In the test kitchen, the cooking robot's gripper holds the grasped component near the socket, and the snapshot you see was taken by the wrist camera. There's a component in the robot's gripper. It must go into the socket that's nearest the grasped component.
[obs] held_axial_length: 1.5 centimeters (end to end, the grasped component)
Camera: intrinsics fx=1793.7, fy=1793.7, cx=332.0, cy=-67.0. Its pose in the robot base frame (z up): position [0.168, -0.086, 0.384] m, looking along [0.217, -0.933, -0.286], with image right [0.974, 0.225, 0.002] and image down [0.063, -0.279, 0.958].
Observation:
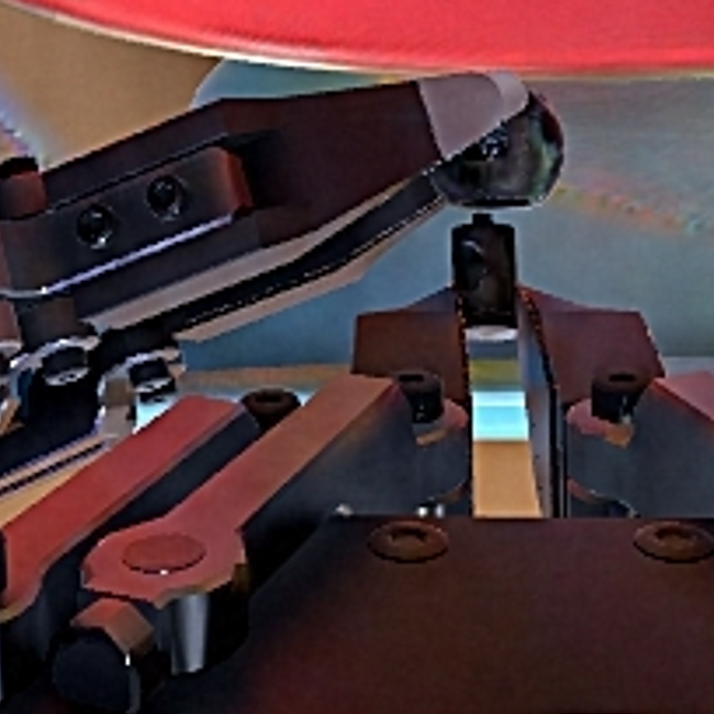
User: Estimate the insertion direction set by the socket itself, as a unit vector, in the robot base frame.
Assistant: [0.00, 0.00, -1.00]

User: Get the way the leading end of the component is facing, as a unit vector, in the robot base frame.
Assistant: [0.03, -0.12, -0.99]

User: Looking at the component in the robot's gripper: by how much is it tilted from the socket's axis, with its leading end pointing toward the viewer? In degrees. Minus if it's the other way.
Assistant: -7

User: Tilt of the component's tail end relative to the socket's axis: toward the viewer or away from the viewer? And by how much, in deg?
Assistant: 7° toward

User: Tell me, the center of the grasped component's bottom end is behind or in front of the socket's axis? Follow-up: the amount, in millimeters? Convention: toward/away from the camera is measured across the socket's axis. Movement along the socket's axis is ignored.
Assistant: Can't tell exactly from this view: probably between 8 mm in front and 6 mm behind. A closer look or another angle would help.

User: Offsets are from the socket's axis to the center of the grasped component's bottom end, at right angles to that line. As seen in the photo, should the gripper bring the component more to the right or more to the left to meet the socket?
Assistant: It should bring it more to the right.

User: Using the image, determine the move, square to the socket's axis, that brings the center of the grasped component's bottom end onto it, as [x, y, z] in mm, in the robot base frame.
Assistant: [0.9, 2.8, 0.0]

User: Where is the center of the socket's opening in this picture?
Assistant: (495, 203)

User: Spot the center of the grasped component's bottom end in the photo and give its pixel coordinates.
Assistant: (482, 214)

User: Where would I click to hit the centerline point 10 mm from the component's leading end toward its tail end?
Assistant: (485, 291)

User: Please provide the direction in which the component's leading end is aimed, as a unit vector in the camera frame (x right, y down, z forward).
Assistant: [0.00, -0.92, 0.40]

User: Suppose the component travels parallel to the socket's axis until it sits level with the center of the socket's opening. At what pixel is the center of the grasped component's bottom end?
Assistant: (482, 206)
